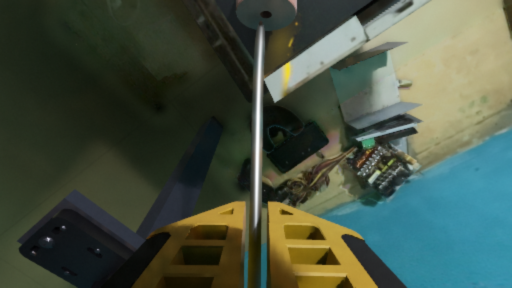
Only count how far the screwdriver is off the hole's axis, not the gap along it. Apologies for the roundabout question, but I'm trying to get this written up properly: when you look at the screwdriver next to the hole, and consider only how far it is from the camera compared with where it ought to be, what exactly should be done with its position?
Move it closer to the camera
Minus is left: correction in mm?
2 mm
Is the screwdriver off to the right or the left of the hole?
It's off to the left.
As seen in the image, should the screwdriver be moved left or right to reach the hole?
Right
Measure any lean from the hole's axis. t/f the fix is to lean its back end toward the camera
false
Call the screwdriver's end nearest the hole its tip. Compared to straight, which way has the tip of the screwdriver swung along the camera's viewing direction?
Away from the camera
